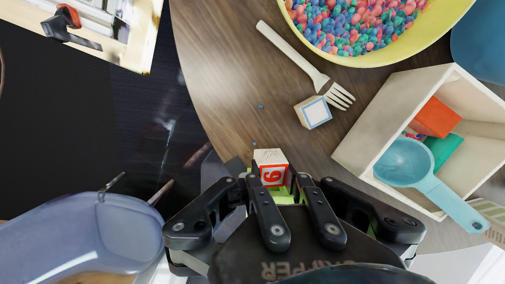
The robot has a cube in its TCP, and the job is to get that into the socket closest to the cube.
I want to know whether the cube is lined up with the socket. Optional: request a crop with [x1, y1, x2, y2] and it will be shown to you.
[230, 110, 330, 210]
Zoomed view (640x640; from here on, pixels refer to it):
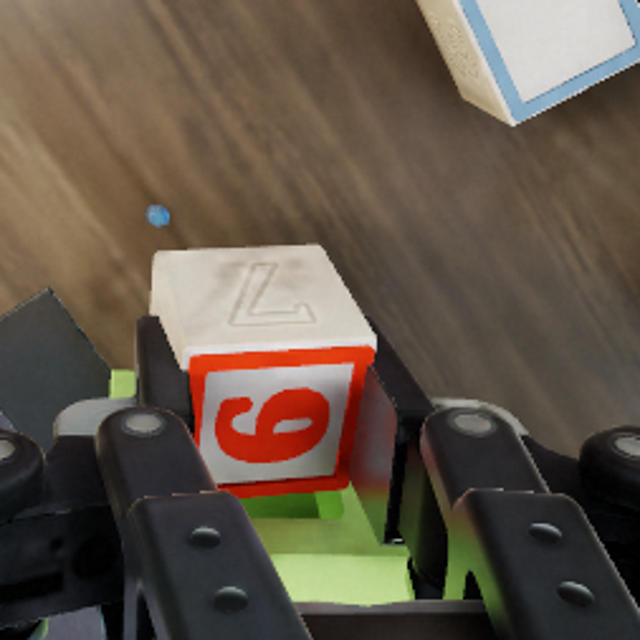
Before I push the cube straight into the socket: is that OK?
No. Turn the cube 8° clockwise, as seen from its rear end. Shift the cube 0.7 mm to the near side. Then push it straight in.
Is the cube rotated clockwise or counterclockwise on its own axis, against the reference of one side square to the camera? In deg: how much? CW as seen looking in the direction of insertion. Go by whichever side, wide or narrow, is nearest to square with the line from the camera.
counterclockwise, 18°
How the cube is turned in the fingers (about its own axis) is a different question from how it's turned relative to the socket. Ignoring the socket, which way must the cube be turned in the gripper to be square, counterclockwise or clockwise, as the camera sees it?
It must be turned clockwise in the gripper.
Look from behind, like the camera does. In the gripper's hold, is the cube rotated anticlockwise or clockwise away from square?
It's rotated anticlockwise by 6 degrees.
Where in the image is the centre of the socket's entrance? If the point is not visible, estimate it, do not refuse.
(241, 450)
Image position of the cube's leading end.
(242, 438)
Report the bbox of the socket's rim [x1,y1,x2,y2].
[150, 392, 347, 519]
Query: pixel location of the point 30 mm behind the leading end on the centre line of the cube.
(257, 293)
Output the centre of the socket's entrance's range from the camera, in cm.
17.6 cm
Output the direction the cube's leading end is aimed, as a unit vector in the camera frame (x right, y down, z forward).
[-0.04, 0.89, 0.46]
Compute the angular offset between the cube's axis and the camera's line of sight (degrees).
49°
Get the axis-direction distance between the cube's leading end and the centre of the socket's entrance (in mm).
2.3 mm
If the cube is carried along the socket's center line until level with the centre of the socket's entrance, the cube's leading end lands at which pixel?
(241, 448)
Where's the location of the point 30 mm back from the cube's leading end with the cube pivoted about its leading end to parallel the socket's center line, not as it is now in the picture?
(255, 293)
